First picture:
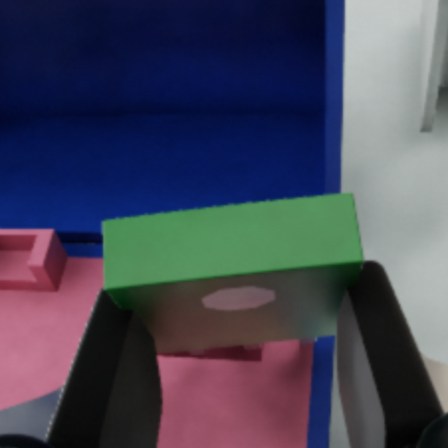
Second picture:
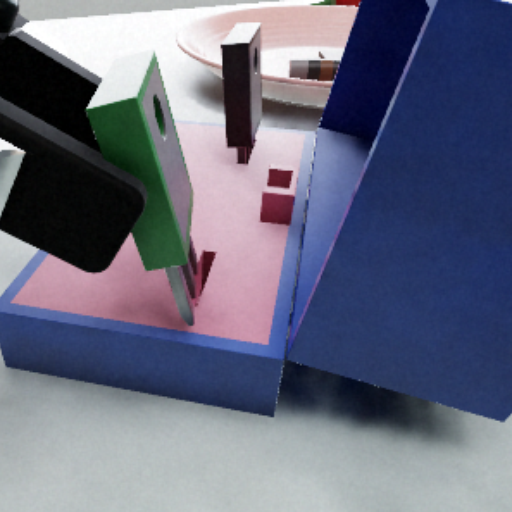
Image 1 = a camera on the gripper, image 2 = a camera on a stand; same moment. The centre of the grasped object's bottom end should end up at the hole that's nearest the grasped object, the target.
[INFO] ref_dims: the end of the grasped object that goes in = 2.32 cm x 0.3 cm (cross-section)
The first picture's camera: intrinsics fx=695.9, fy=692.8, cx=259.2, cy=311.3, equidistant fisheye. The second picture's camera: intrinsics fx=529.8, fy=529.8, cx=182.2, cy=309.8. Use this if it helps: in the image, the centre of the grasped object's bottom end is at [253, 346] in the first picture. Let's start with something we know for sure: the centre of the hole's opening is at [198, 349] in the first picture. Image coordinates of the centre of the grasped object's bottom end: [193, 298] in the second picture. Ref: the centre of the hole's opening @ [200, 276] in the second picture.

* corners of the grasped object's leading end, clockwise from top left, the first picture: [196, 347], [310, 335], [311, 344], [197, 356]
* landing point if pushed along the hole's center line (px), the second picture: [193, 301]

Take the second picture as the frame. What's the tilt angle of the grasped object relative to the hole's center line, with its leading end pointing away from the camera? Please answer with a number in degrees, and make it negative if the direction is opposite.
0

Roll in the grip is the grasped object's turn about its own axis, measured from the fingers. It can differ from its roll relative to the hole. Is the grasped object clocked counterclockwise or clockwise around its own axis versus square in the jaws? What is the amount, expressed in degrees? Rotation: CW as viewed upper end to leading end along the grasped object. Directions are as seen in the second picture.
counterclockwise, 2°
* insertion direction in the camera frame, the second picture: [0.00, 0.77, 0.64]

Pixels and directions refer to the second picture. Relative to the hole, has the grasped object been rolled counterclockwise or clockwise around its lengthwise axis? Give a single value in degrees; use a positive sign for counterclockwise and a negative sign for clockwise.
10

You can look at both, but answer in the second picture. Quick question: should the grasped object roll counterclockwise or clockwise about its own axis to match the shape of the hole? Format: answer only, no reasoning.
clockwise
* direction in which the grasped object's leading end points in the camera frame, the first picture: [0.04, 0.28, 0.96]
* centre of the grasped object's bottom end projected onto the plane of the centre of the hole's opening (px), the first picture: [254, 348]
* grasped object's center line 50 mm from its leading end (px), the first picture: [232, 251]
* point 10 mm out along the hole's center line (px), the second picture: [200, 244]

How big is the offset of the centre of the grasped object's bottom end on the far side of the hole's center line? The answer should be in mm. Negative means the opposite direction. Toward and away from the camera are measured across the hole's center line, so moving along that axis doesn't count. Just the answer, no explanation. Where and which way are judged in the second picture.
-11

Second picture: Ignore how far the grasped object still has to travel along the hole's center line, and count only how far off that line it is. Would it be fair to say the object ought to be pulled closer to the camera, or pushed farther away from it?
pushed

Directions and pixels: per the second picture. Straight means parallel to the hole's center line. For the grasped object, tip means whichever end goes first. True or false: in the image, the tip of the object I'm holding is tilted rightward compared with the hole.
True
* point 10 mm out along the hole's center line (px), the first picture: [190, 323]
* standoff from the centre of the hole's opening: 1 mm
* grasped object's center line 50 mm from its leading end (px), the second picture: [130, 96]

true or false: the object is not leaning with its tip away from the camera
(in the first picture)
false

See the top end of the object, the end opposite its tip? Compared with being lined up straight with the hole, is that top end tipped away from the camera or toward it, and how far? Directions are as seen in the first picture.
Toward the camera, 15 degrees.

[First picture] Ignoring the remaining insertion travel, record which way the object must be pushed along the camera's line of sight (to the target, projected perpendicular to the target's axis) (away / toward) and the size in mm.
Away, 3 mm

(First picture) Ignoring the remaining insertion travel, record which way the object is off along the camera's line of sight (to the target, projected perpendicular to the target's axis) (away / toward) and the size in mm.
Toward, 3 mm

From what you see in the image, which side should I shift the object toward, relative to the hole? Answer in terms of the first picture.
The left

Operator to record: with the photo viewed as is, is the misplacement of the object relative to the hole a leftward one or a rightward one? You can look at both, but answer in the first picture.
Rightward
